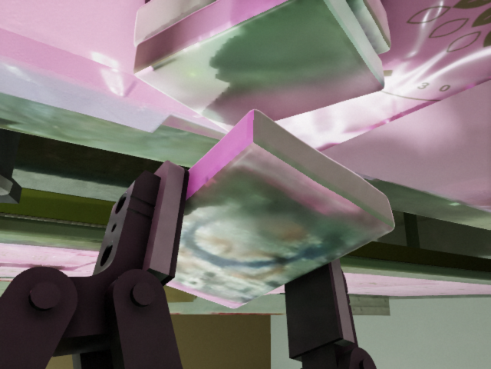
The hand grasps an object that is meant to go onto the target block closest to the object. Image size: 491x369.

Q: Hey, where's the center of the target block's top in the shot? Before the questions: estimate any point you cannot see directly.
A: [261, 83]
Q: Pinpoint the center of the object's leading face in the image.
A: [242, 215]
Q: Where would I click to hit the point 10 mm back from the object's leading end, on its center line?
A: [241, 240]
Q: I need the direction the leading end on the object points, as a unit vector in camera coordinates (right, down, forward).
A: [0.04, -0.76, 0.64]
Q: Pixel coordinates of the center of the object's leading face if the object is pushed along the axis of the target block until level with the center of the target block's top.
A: [244, 96]
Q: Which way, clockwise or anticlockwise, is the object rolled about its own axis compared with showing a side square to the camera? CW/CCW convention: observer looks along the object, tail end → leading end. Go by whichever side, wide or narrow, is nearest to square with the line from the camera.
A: clockwise
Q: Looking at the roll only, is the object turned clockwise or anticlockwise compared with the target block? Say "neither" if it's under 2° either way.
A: anticlockwise
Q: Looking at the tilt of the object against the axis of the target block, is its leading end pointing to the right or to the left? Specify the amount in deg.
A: right, 1°
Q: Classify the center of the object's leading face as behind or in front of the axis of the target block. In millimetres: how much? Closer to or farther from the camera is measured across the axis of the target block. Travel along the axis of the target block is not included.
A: behind, 8.7 mm
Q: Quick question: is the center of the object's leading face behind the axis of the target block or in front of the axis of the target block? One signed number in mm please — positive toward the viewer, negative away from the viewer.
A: -8.7
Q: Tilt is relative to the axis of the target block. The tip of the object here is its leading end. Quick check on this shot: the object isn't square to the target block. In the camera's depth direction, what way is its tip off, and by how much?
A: Away from the camera, 22°
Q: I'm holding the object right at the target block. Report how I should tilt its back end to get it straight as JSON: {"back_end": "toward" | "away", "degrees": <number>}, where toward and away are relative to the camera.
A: {"back_end": "away", "degrees": 22}
